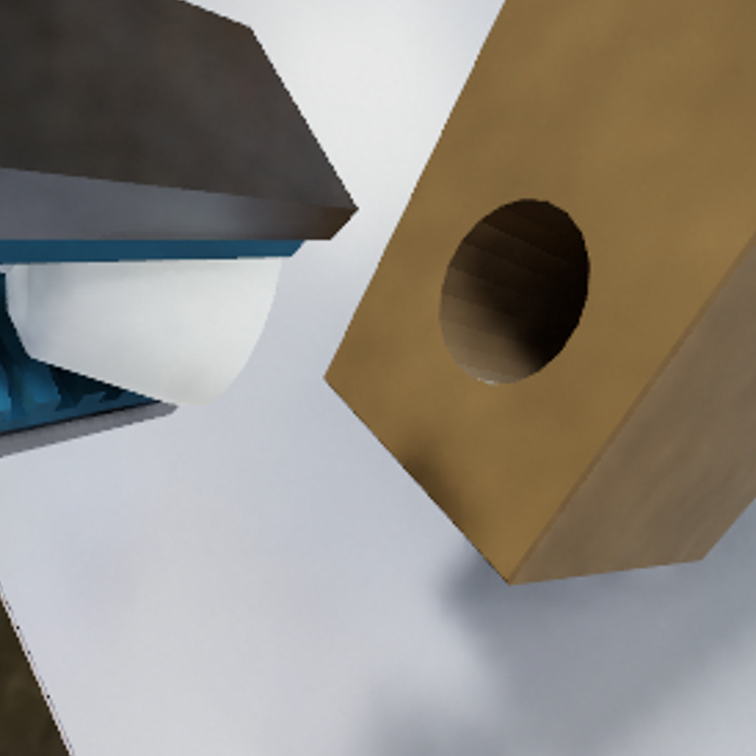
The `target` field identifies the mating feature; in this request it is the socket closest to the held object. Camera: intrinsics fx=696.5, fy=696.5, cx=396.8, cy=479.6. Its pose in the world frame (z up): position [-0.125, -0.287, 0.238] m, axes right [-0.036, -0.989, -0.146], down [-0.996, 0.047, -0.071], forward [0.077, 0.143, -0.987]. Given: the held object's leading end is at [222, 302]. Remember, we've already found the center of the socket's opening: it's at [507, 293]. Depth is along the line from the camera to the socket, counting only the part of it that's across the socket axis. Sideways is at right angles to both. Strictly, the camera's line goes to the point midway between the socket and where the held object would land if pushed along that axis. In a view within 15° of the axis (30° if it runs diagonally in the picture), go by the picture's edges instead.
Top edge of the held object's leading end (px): [262, 194]
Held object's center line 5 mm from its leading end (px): [168, 279]
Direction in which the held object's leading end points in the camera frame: [0.74, 0.22, 0.63]
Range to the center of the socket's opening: 8.4 cm
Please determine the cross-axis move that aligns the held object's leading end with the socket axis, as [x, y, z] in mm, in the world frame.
[6.4, -5.4, 4.0]
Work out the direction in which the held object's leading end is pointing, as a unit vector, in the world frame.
[-0.19, -0.64, -0.75]
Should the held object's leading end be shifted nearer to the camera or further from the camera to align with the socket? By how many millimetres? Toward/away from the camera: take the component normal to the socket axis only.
Nearer, 3.2 mm
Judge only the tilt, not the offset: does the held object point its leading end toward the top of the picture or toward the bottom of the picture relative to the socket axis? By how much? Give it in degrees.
Down, 8.5 deg
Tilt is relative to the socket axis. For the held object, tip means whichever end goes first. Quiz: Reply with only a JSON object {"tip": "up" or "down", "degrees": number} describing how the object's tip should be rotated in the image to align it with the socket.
{"tip": "up", "degrees": 8.5}
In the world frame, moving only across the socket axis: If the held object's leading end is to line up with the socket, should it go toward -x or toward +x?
+x
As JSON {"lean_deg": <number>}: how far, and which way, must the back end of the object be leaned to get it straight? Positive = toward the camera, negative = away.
{"lean_deg": 8.1}
